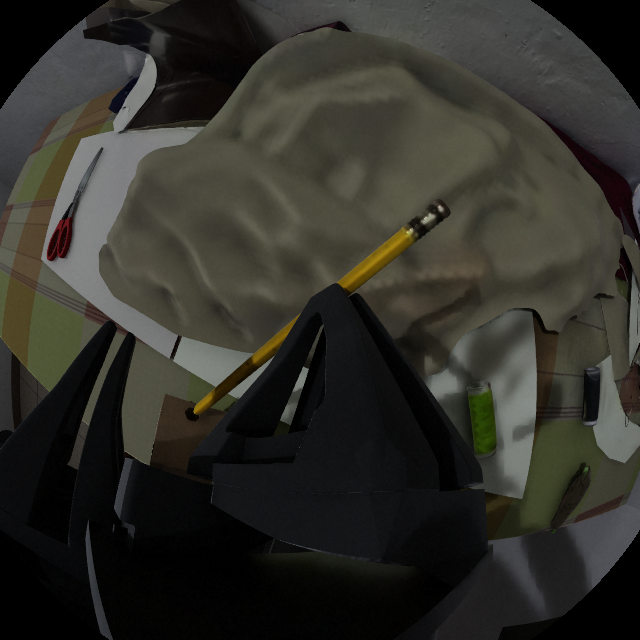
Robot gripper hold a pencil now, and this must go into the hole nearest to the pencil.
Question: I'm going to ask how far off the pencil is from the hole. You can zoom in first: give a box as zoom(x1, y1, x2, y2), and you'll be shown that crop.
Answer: zoom(140, 350, 240, 450)
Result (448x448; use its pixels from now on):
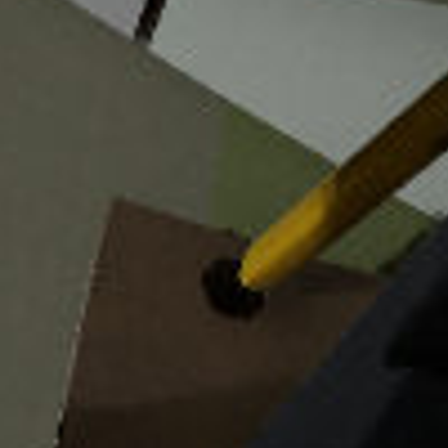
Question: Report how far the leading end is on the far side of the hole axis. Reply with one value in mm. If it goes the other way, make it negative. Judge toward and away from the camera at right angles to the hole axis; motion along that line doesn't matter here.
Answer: 1
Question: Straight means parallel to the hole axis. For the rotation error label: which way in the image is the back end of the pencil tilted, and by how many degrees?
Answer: Right, 13°
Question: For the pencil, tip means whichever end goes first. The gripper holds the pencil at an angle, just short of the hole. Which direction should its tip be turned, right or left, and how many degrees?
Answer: Right, 13 degrees
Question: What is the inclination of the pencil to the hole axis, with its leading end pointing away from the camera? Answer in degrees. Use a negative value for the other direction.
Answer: 5
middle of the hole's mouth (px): [235, 288]
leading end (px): [248, 280]
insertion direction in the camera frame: [-0.54, 0.75, 0.39]
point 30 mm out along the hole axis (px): [285, 171]
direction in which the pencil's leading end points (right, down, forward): [-0.72, 0.58, 0.40]
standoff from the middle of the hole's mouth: 2 mm
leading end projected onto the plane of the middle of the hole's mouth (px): [245, 286]
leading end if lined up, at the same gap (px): [237, 282]
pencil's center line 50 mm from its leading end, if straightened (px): [347, 64]
